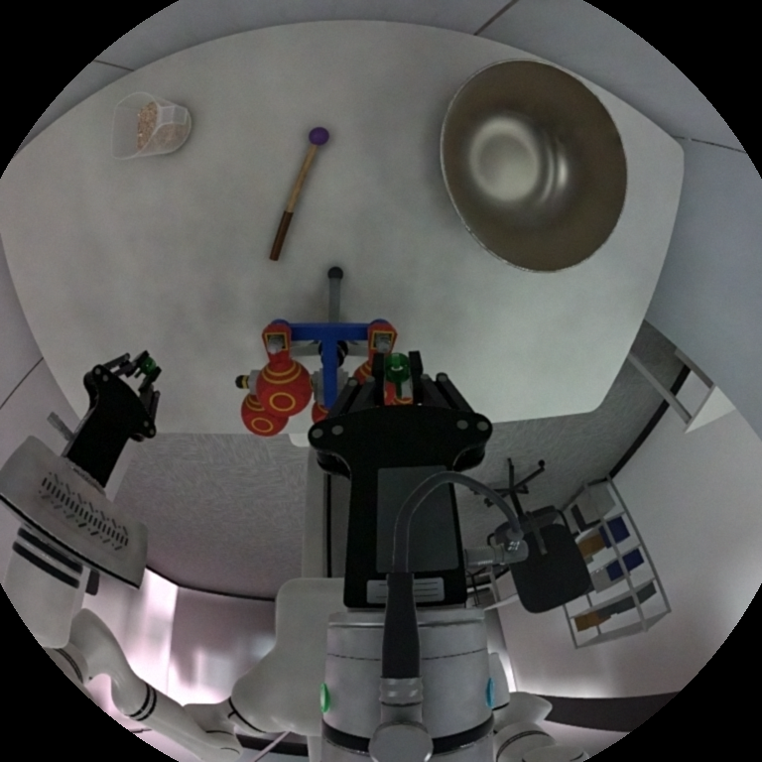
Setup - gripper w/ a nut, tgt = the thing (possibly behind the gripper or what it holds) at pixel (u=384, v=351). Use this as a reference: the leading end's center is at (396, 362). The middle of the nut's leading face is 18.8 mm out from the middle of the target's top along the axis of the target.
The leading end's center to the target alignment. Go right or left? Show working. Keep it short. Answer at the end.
Leading end at (396, 362), target at (384, 351)
Gap along the axis ≈ 18.8 mm
Pushed straight on, it lands at (392, 347)
Its miss has a component of 8.4 px right
Scale that way ≈ 1.4 px/mm
Offset = 8.4 / 1.4 = 6.0 mm
So: left

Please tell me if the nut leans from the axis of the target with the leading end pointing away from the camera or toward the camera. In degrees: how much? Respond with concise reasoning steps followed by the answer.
If it were straight, the nut would be seen about 36° from end-on
It's seen about 42° from end-on
Its tail end leans 42 - 36 = 6° away from the camera, so its leading end points toward the camera
So: toward, 6°

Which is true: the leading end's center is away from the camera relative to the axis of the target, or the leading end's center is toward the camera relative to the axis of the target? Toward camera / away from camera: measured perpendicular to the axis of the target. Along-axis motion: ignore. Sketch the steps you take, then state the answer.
Leading end at (396, 362), target at (384, 351)
Gap along the axis ≈ 18.8 mm
Pushed straight on, it lands at (392, 347)
Its miss has a component of 1.9 px toward the camera
Scale that way ≈ 1.17 px/mm
Offset = 1.9 / 1.17 = 1.6 mm
So: toward

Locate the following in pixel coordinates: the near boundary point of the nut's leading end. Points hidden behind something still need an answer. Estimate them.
(394, 352)

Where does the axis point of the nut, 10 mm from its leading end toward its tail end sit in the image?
(397, 373)

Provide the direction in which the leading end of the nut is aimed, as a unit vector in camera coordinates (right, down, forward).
[-0.02, -0.71, 0.70]

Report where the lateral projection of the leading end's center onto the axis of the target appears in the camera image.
(387, 366)

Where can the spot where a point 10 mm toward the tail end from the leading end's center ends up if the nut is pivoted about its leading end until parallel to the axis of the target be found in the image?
(398, 371)
